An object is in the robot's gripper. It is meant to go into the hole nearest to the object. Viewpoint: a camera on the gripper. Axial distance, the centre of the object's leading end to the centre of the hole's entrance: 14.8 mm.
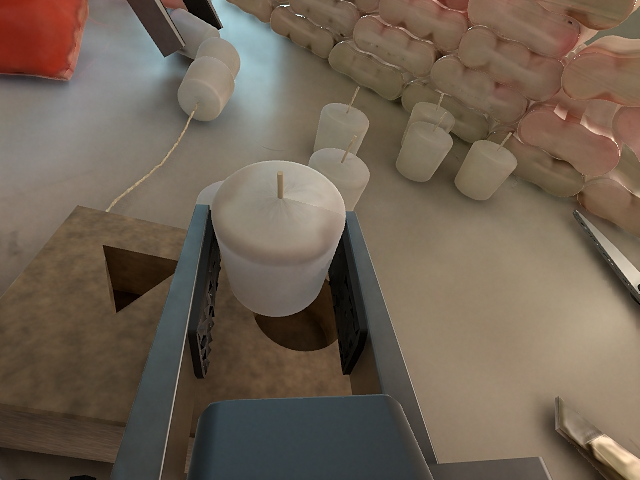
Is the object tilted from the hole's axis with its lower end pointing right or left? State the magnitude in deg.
6.0° right
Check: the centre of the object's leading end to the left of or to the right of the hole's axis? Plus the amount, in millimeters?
12.2 mm left
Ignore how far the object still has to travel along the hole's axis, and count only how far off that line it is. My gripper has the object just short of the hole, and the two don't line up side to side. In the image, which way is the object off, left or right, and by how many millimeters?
Left, 12.2 mm
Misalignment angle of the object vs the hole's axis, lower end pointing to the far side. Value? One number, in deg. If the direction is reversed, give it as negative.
+8.7
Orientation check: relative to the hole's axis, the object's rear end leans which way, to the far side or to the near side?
near side
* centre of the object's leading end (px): (276, 276)
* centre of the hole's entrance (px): (300, 306)
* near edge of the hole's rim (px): (288, 348)
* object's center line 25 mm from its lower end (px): (278, 234)
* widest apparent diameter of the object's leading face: 92 px
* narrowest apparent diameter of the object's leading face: 79 px
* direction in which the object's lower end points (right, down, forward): [-0.12, 0.60, 0.79]
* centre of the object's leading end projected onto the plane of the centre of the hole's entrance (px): (270, 299)
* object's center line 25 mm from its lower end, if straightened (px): (290, 228)
